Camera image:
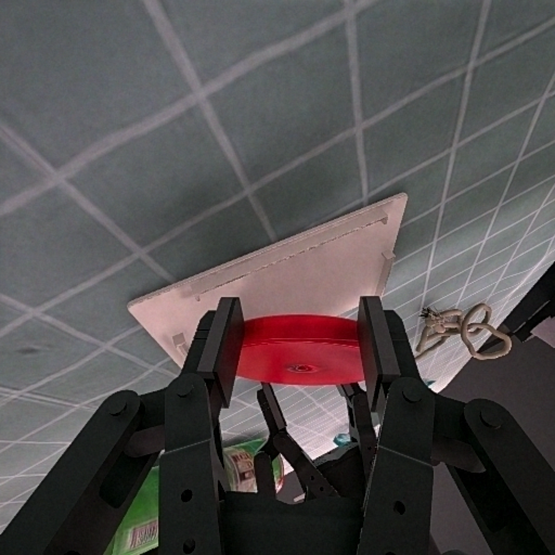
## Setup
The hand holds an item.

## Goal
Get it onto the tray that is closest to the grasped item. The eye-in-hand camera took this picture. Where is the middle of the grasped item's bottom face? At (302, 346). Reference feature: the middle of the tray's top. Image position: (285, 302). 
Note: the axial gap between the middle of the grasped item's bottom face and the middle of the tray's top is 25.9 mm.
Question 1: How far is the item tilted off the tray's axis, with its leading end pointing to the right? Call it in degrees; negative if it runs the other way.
27
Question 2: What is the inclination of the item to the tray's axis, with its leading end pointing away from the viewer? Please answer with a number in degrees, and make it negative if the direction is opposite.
-1
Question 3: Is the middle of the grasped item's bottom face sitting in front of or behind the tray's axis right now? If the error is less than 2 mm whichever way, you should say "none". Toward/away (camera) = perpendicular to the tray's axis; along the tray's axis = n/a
behind
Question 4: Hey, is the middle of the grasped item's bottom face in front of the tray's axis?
no
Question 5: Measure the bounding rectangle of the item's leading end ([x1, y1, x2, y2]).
[214, 312, 393, 368]
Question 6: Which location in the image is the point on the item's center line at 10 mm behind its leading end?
(302, 364)
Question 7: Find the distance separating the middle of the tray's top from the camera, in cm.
19.1 cm
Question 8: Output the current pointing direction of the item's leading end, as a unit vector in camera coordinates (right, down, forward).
[0.04, -0.87, 0.49]
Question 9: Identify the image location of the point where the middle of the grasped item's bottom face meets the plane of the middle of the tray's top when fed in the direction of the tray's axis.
(283, 309)
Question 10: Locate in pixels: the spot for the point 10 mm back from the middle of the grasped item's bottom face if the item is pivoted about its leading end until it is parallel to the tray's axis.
(310, 362)
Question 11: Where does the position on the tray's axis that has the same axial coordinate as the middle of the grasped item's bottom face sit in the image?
(304, 339)
